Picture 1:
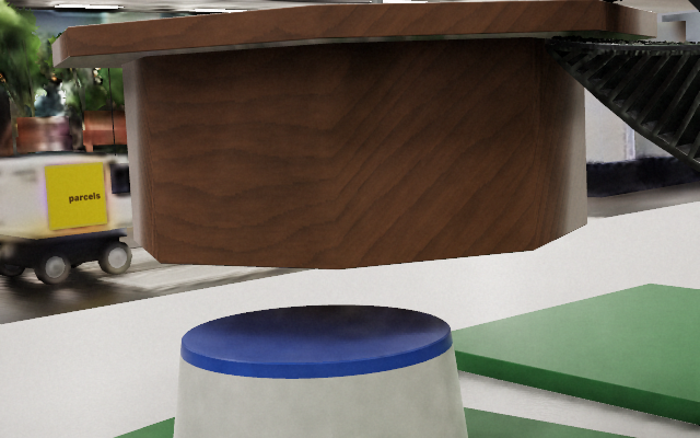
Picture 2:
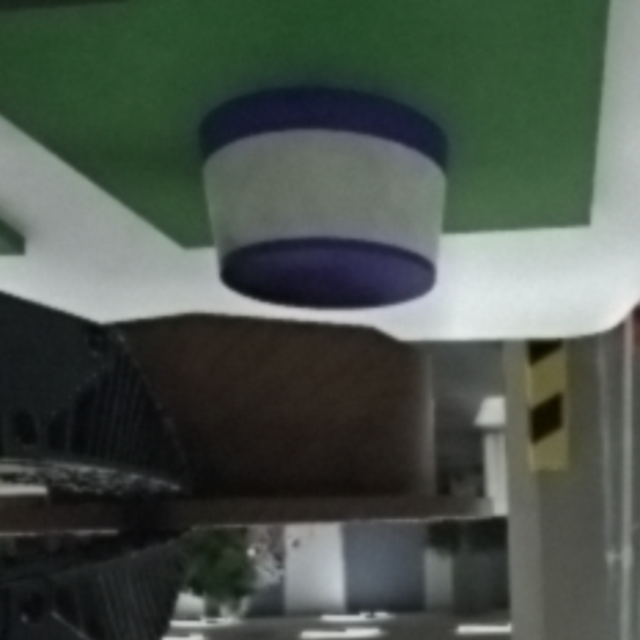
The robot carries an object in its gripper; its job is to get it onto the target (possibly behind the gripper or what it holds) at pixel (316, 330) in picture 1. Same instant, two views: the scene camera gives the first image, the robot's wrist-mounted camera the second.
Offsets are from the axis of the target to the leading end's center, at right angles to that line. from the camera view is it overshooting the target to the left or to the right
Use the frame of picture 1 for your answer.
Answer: to the right
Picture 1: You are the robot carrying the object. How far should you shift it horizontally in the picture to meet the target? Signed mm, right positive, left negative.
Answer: -10.3 mm
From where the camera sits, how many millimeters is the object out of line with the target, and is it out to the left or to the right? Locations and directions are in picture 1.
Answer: 10.3 mm, to the right
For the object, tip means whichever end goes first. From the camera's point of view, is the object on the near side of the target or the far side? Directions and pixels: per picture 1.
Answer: The far side.
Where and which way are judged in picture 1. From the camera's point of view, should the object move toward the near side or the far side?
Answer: Toward the near side.
